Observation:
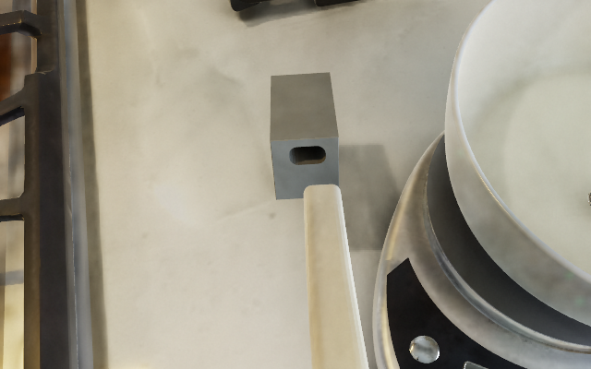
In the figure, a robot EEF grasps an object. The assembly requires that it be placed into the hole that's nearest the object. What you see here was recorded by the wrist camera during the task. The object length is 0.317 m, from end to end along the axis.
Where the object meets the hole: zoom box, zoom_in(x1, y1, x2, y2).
zoom_in(220, 110, 420, 310)
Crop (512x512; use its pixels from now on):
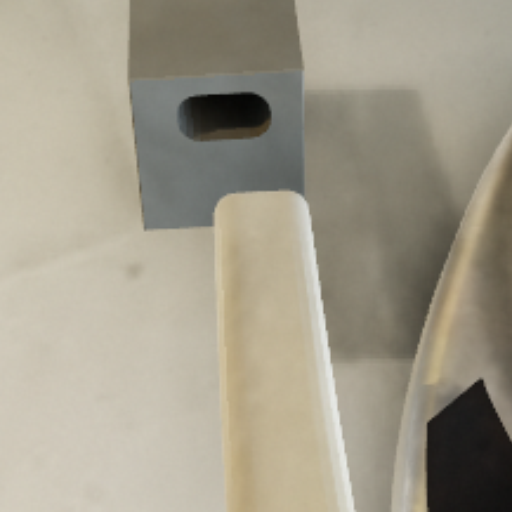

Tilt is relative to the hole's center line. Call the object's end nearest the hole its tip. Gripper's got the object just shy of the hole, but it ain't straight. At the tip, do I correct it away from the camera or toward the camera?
Toward

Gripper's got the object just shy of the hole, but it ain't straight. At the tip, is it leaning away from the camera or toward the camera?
Away
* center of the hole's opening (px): [224, 117]
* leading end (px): [260, 206]
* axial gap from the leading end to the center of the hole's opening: 2.39 cm
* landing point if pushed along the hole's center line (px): [252, 115]
